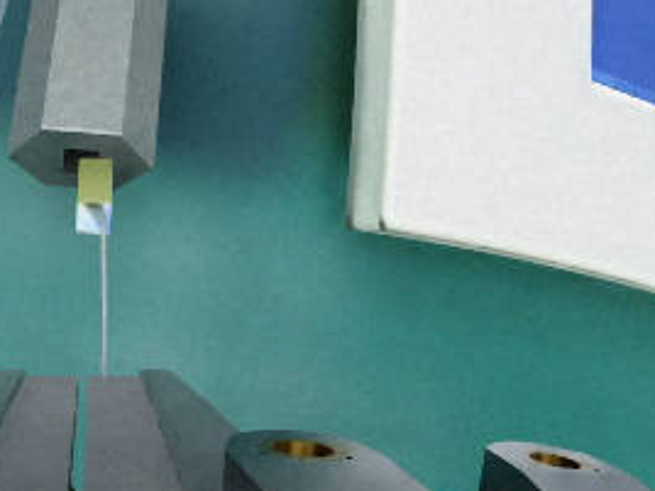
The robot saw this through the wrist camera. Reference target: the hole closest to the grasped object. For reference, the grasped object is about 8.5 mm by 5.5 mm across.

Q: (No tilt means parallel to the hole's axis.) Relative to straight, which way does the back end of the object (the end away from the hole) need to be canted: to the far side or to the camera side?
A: Far side
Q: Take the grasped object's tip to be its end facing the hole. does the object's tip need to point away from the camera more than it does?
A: no
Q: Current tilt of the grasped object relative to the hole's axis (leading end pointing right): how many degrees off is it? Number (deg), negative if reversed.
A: -3
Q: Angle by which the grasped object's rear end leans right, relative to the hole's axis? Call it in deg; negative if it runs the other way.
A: 3
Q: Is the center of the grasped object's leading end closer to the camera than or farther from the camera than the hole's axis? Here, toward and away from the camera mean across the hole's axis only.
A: Farther
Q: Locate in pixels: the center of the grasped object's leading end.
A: x=95, y=173
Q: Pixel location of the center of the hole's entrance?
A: x=79, y=162
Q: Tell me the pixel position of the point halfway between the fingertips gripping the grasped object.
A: x=82, y=450
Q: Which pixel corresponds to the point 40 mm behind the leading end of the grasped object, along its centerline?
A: x=90, y=363
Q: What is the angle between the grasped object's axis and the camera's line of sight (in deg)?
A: 43°
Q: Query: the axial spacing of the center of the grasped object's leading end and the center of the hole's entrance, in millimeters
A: 1 mm
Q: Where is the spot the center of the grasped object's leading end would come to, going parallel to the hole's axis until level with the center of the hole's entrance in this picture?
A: x=95, y=167
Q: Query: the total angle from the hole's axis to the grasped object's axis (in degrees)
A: 20°
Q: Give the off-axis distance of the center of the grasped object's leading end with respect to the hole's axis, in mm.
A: 3 mm
